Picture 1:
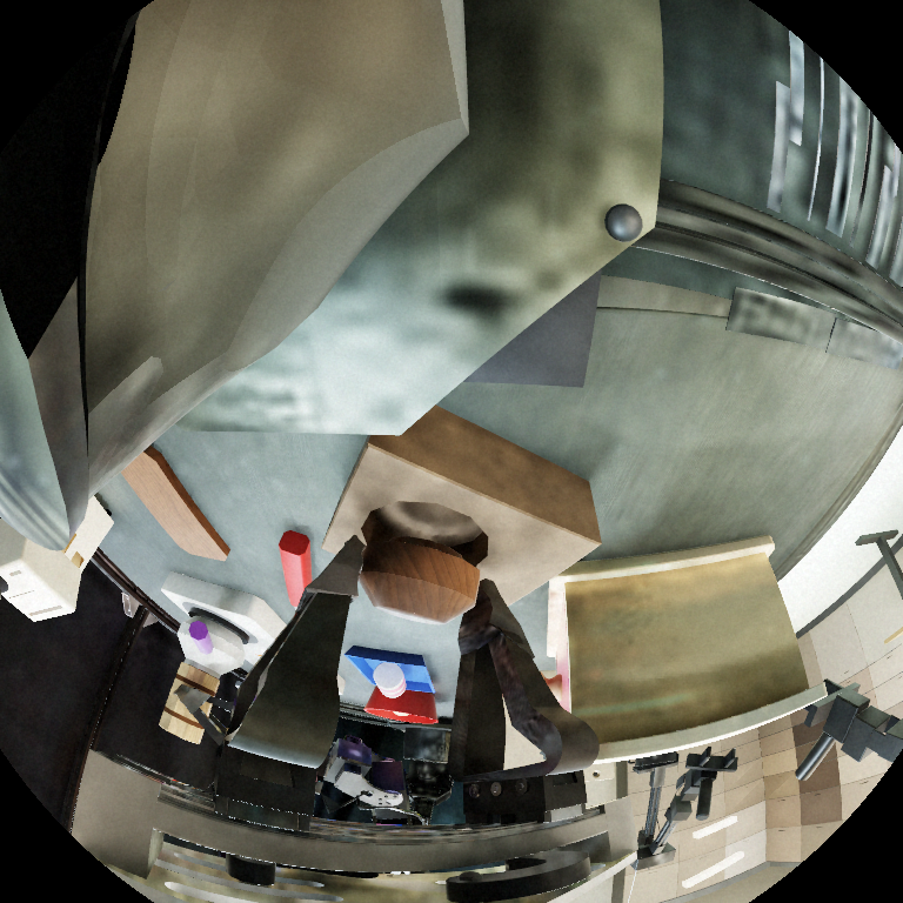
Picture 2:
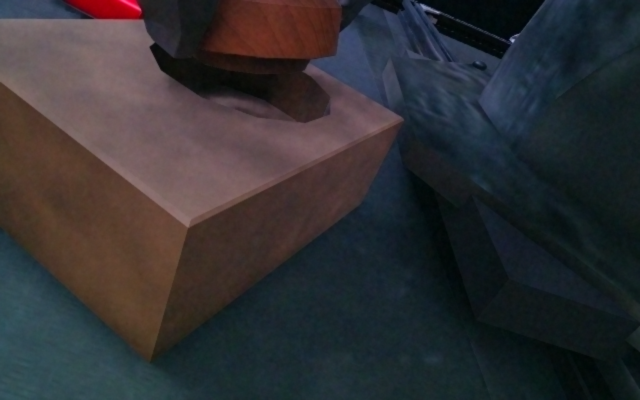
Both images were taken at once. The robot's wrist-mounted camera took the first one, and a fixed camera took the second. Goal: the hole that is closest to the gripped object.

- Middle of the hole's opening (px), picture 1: (424, 543)
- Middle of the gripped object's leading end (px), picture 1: (425, 551)
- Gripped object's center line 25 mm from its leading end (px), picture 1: (409, 615)
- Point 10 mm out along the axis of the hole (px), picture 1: (420, 565)
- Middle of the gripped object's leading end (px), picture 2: (251, 62)
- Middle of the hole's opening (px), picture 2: (246, 74)
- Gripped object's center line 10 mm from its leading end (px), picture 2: (253, 21)
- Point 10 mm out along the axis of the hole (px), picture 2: (257, 38)
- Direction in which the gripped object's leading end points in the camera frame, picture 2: [-0.12, 0.89, 0.44]
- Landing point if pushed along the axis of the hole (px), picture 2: (247, 75)
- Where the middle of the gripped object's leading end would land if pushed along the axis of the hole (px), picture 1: (426, 543)

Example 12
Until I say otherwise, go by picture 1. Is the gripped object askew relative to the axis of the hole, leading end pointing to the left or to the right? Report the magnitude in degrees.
Right, 4°

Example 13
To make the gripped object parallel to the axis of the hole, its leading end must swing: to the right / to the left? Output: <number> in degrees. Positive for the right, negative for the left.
-4

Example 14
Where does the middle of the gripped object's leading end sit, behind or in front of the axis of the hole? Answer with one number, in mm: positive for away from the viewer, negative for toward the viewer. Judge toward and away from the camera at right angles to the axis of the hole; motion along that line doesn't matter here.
-0.4

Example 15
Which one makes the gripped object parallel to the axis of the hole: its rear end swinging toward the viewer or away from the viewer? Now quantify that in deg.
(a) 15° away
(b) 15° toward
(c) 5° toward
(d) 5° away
b

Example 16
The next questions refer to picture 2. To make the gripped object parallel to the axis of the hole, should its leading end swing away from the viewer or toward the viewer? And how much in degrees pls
Away, 8°

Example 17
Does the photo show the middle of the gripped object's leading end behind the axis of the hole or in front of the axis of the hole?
In front

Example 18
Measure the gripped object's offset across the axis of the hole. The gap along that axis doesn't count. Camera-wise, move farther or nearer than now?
Farther
